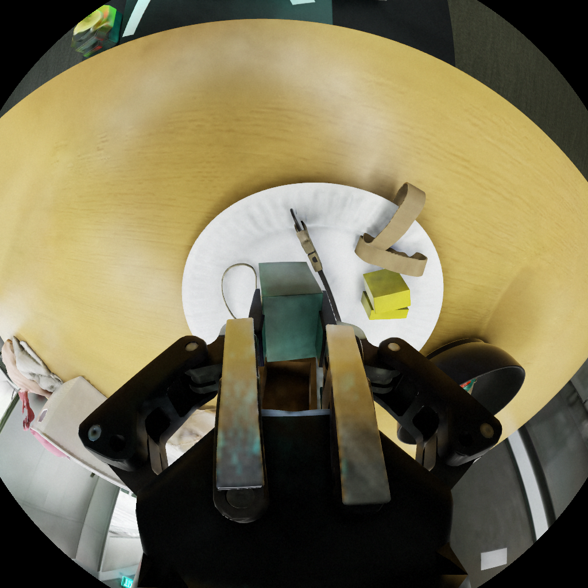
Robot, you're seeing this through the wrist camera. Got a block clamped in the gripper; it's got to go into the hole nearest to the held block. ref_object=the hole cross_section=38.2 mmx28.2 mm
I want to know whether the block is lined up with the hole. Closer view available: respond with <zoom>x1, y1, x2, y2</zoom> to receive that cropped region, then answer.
<zoom>140, 250, 400, 510</zoom>
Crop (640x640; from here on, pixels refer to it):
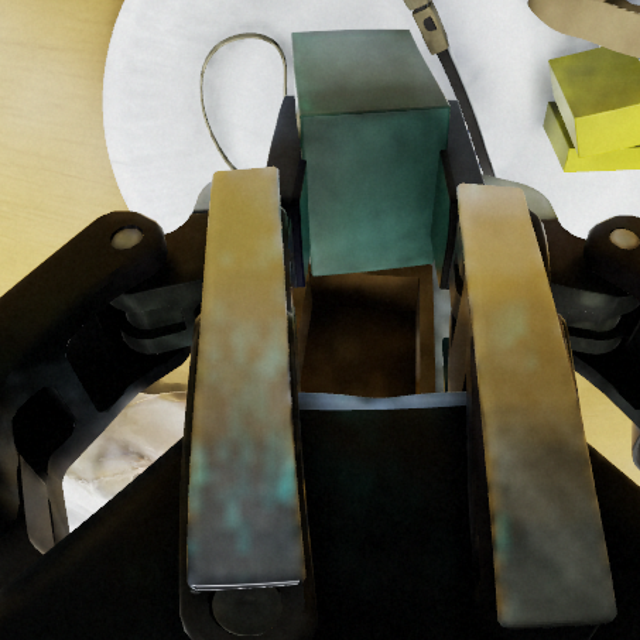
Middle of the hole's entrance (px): (358, 336)
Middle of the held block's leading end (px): (361, 218)
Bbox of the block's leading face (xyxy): [300, 169, 435, 279]
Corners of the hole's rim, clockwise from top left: (308, 271), (419, 276), (420, 411), (286, 403)
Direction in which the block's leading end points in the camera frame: [-0.02, 0.87, 0.49]
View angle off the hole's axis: 34°
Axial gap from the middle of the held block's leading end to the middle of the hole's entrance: 16.5 mm
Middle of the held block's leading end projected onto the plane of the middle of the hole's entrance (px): (361, 264)
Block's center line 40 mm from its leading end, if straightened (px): (361, 71)

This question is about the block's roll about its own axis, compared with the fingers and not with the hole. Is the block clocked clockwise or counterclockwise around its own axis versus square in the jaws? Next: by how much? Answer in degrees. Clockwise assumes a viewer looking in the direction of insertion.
Counterclockwise, 8°

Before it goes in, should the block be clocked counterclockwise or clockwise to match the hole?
clockwise

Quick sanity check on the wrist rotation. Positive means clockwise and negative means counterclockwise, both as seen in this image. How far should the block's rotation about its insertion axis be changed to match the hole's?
12°

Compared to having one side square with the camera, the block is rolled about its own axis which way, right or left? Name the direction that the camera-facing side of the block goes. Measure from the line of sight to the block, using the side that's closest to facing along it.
Right

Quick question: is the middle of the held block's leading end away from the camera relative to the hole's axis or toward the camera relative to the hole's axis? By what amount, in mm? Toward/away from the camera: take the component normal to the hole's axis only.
Away, 22.4 mm

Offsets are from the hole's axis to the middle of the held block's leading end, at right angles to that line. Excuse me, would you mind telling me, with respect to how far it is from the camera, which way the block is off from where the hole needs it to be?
Too far from the camera

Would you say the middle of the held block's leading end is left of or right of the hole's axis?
Right

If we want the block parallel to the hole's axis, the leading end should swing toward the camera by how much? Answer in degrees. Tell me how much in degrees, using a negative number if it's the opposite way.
-4

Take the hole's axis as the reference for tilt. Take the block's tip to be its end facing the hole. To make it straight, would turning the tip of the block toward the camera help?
No

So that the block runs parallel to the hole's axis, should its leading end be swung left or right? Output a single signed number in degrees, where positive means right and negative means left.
0
